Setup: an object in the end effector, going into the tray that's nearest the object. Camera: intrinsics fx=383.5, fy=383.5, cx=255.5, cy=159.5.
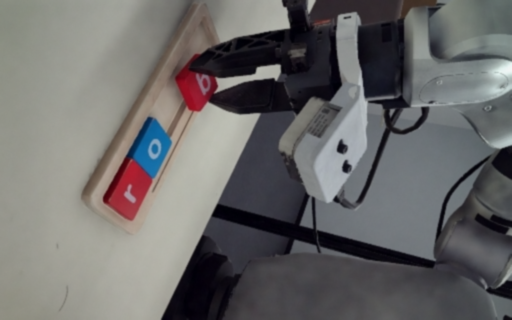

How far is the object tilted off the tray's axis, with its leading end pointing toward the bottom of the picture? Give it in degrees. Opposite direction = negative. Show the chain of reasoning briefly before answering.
Leading end at (192, 82)
10 mm back along its center line: (203, 83)
If it were straight, that would be at (204, 84)
The difference has a component of 0.5 px toward the top of the picture
At about 1.34 px/mm, that's 0.5 / 1.34 = 0.4 mm
Its back end leans asin(0.4 / 10) = 2° that way, so its leading end points toward the bottom of the picture
=> 2
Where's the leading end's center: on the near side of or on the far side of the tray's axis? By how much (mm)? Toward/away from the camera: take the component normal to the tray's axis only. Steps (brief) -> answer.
Leading end at (192, 82), tray at (186, 76)
Gap along the axis ≈ 4.4 mm
Pushed straight in, it lands at (187, 81)
Its miss has a component of 1.4 px to the far side
Scale that way ≈ 0.69 px/mm
Offset = 1.4 / 0.69 = 2.0 mm
=> Far side, 2.0 mm
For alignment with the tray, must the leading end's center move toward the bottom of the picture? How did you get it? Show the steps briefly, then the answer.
Leading end at (192, 82), tray at (186, 76)
Gap along the axis ≈ 4.4 mm
Pushed straight in, it lands at (187, 81)
Its miss has a component of 4.9 px toward the bottom of the picture
Scale that way ≈ 1.32 px/mm
Offset = 4.9 / 1.32 = 3.7 mm
=> No
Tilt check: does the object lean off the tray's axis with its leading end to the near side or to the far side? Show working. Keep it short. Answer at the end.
If it were straight, the object would be seen about 60° from end-on
It's seen about 53° from end-on
Its back end leans 60 - 53 = 7° to the near side, so its leading end points to the far side
=> Far side
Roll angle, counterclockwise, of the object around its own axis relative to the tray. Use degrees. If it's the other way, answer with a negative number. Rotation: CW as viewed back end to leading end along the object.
-11
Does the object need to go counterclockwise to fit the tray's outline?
Yes
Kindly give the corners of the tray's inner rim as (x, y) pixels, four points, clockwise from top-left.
(204, 13), (217, 45), (168, 141), (148, 115)
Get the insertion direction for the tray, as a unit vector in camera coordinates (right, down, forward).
[-0.92, -0.20, 0.33]
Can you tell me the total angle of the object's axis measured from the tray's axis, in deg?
7°
